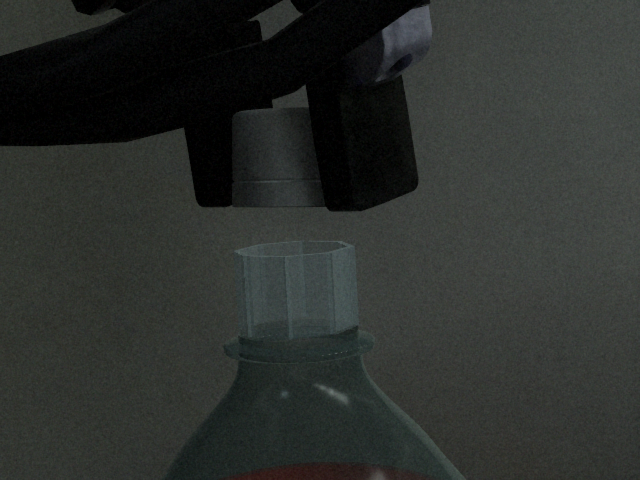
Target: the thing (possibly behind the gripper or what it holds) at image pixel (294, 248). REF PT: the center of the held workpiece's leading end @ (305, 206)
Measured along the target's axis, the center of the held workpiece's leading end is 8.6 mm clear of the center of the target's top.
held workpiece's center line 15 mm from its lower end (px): (304, 135)
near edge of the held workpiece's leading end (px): (306, 207)
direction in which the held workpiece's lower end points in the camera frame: [0.01, 1.00, 0.03]
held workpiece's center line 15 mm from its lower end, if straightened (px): (302, 135)
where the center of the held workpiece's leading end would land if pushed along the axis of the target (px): (308, 247)
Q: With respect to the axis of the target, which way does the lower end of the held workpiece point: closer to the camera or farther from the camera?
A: closer
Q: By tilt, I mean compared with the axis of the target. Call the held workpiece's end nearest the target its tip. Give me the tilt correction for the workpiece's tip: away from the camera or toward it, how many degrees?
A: Away from the camera, 5°
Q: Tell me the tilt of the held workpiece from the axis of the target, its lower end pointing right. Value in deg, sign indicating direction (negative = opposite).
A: -2
